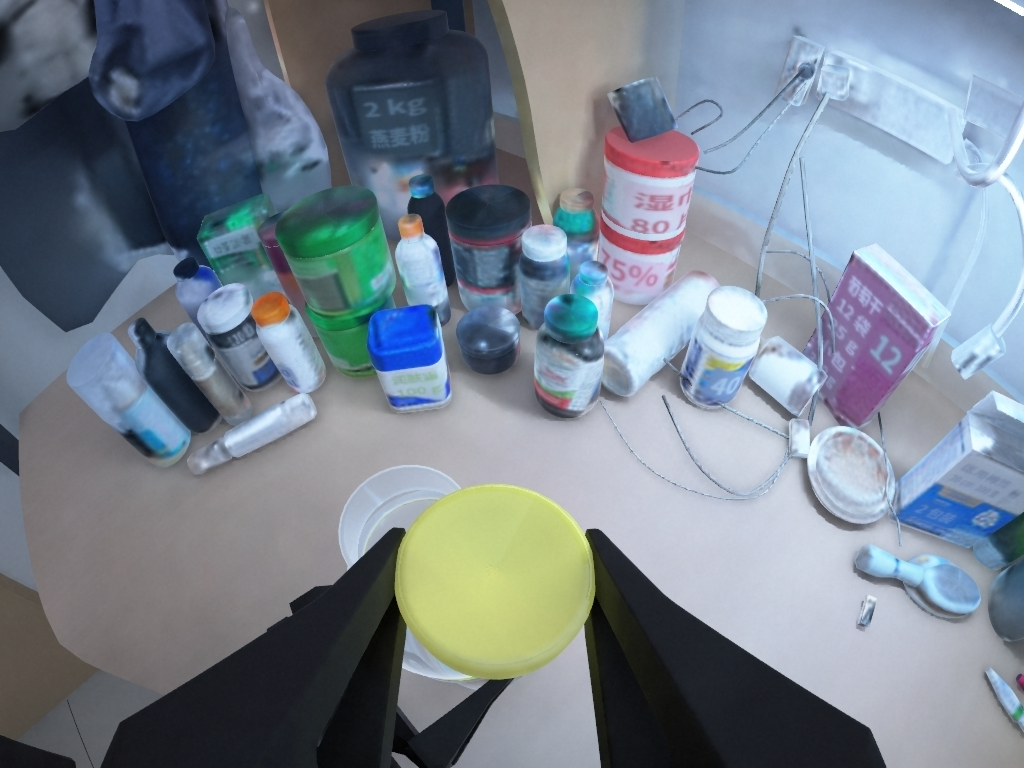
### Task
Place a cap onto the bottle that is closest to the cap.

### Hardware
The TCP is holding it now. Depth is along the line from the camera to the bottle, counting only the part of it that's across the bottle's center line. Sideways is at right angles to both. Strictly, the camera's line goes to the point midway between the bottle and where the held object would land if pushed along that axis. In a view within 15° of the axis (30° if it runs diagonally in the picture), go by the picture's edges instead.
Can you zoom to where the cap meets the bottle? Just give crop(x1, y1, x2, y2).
crop(300, 268, 800, 768)
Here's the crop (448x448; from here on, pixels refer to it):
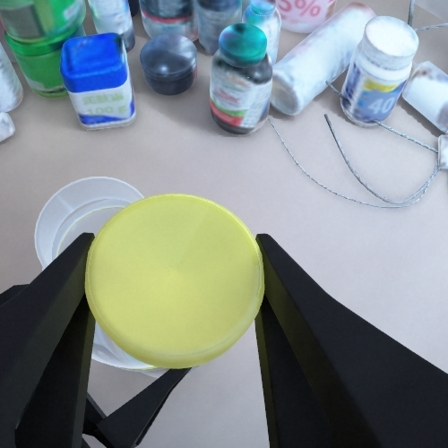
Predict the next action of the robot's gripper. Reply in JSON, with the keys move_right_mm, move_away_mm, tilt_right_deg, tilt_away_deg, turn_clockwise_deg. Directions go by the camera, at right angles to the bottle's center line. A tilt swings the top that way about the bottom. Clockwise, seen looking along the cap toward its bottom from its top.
{"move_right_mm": -10.6, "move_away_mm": 29.1, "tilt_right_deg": -5, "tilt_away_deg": 1, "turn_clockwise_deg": 0}
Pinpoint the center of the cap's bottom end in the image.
(174, 291)
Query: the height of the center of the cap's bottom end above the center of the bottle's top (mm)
4.2 mm
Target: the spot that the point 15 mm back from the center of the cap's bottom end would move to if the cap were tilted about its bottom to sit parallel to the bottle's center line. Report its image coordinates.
(169, 276)
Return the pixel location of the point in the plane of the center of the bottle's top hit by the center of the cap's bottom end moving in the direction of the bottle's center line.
(176, 294)
